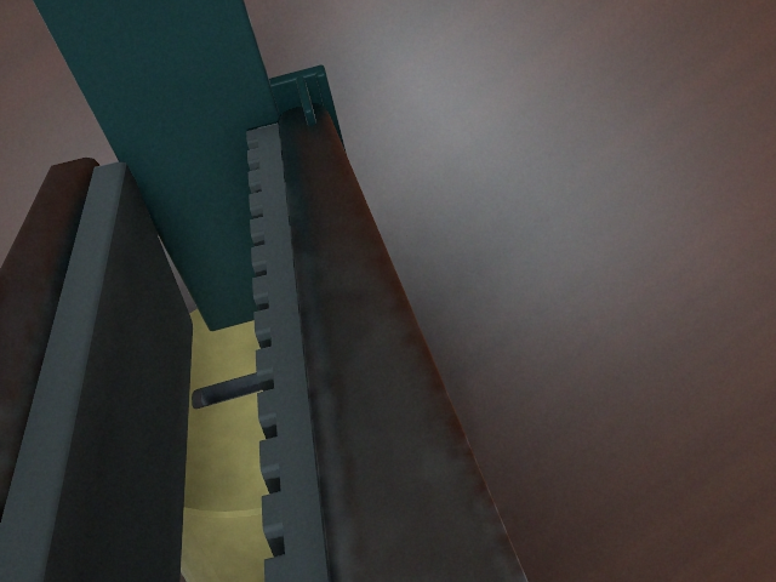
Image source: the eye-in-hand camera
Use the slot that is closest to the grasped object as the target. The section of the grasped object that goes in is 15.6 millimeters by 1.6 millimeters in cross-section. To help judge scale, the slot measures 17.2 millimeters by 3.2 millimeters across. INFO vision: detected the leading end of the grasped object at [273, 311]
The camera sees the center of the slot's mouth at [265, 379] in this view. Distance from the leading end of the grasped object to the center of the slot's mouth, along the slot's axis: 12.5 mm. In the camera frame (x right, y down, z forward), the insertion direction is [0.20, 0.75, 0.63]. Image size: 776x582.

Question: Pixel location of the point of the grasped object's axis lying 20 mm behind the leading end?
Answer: [225, 199]

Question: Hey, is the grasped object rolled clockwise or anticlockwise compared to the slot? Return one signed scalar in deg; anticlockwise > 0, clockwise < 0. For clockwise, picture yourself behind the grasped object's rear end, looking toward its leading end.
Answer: -1

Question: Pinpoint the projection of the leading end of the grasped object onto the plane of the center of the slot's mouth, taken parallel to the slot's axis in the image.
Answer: [300, 384]

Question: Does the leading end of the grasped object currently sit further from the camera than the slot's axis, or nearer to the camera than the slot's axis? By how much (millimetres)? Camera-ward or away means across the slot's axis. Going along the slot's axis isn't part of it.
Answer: 3.3 mm nearer

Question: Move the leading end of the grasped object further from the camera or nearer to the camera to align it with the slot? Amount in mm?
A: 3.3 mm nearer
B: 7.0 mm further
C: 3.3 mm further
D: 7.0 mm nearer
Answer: C

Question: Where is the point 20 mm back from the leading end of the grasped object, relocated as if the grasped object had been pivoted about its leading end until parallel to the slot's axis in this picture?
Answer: [221, 169]

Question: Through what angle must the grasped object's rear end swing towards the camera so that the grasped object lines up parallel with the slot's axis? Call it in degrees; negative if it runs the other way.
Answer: -14

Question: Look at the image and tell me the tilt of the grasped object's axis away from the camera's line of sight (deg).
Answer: 38

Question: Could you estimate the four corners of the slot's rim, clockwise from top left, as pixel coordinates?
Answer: [200, 389], [328, 353], [332, 369], [201, 406]

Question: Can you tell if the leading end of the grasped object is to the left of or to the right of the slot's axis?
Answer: Right

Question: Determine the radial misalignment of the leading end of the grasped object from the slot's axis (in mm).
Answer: 5.0
